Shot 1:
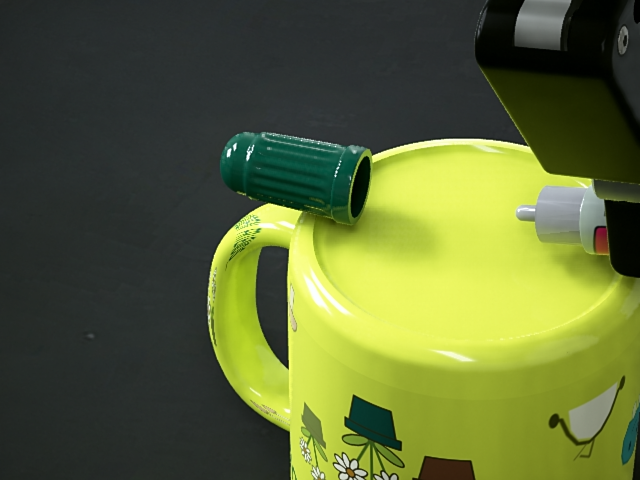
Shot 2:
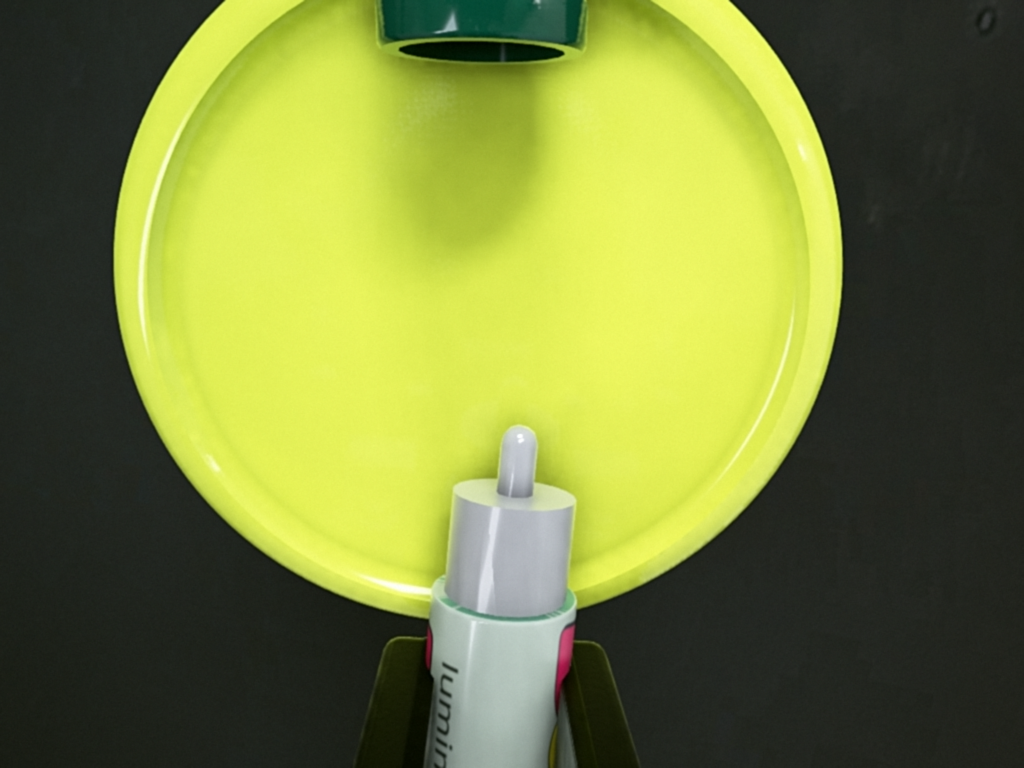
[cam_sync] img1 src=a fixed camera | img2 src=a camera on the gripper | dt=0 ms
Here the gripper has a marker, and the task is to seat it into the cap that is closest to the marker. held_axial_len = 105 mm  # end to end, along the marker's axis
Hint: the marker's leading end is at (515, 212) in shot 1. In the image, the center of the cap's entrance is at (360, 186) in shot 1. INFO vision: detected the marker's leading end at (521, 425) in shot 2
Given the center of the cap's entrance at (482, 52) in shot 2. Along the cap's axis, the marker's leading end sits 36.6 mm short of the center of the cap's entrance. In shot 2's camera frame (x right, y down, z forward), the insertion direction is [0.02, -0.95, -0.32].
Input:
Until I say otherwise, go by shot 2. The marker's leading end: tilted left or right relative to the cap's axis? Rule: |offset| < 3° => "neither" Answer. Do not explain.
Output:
Right

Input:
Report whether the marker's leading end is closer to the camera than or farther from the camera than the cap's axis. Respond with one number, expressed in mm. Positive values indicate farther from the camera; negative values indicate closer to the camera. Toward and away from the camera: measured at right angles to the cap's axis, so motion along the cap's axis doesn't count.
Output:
1.7

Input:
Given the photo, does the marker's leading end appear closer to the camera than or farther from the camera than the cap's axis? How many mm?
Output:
1.7 mm farther

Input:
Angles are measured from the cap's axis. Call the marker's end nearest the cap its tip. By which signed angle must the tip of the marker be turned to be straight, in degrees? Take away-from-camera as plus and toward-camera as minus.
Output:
-14°
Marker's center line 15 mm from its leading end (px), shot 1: (576, 216)
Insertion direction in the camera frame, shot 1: [-0.94, -0.20, 0.26]
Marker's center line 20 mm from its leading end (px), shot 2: (505, 603)
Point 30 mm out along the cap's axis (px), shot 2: (481, 371)
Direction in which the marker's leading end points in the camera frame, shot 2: [0.09, -0.99, -0.09]
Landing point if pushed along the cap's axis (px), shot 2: (529, 55)
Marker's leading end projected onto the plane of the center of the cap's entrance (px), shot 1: (366, 181)
